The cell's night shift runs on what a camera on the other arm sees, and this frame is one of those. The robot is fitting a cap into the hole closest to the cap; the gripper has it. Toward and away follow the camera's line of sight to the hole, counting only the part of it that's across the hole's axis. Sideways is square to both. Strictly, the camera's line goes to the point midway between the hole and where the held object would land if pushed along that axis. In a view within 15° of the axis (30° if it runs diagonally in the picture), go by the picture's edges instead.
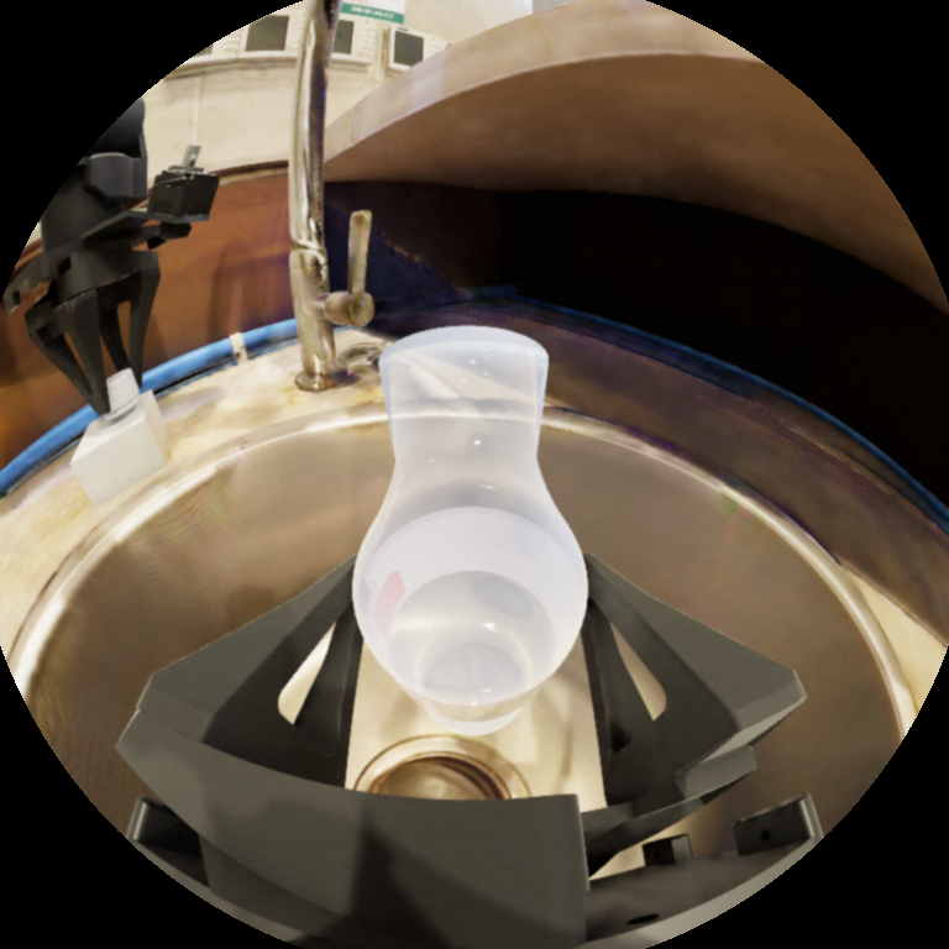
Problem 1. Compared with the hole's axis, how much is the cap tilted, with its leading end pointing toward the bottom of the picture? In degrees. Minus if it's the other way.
-1
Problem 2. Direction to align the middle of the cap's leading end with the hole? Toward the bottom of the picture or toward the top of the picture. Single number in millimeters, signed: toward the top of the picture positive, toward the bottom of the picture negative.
-5
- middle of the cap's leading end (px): [123, 407]
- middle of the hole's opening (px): [119, 414]
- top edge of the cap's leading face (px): [141, 396]
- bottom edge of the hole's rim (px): [98, 428]
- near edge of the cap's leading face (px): [125, 412]
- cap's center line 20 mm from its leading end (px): [112, 381]
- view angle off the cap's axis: 78°
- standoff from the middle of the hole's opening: 2 mm
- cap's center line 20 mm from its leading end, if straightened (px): [112, 380]
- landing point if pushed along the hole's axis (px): [124, 411]
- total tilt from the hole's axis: 1°
